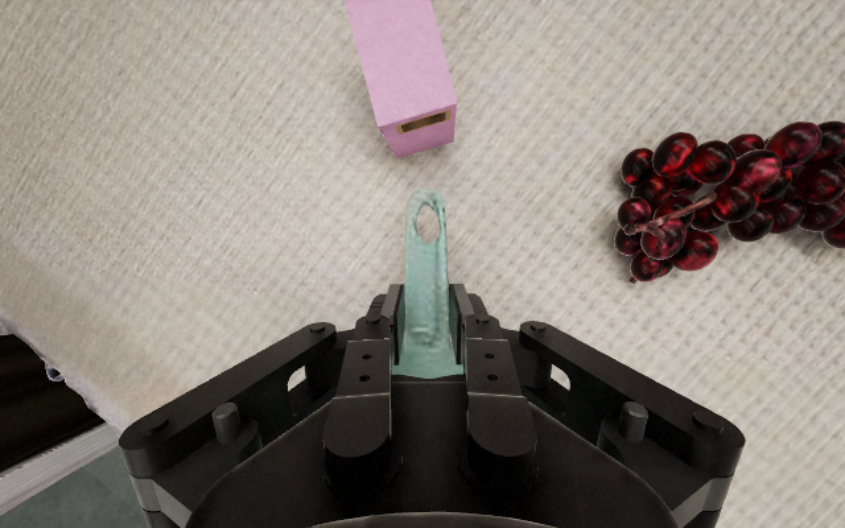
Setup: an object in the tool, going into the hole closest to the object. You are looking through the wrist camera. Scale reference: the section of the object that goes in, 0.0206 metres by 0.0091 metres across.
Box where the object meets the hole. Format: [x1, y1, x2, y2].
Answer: [270, 80, 600, 410]
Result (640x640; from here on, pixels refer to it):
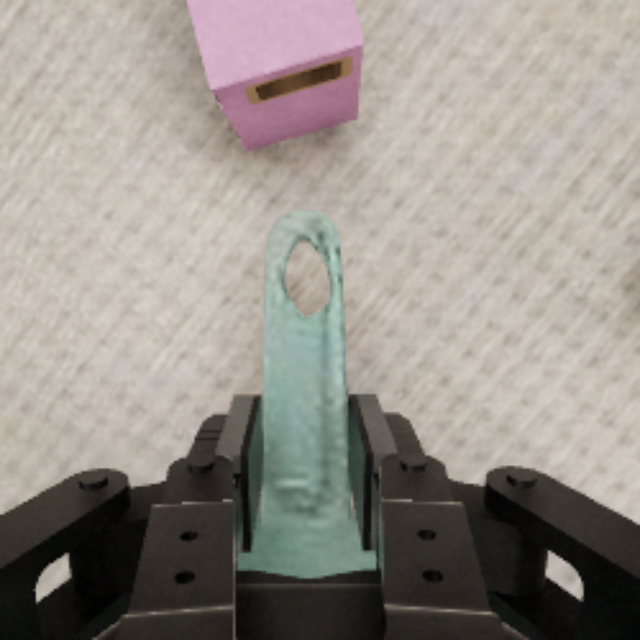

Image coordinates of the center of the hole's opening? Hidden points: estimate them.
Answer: (299, 81)

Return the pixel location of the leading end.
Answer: (303, 211)

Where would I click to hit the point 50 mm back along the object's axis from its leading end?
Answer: (306, 409)

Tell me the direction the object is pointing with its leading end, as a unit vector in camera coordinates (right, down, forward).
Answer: [-0.01, -1.00, -0.04]

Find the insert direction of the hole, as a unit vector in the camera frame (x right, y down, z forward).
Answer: [-0.26, -0.97, -0.04]

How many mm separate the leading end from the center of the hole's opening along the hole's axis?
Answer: 31 mm

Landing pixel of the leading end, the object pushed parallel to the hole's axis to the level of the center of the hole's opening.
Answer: (272, 92)

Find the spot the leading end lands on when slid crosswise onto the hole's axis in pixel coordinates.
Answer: (331, 202)

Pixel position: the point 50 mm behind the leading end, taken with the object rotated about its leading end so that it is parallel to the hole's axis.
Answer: (354, 402)

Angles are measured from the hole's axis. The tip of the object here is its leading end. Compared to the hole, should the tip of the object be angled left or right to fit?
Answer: Left.

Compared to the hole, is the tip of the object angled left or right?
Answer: Right.

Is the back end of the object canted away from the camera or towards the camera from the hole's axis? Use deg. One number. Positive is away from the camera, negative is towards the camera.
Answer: -1
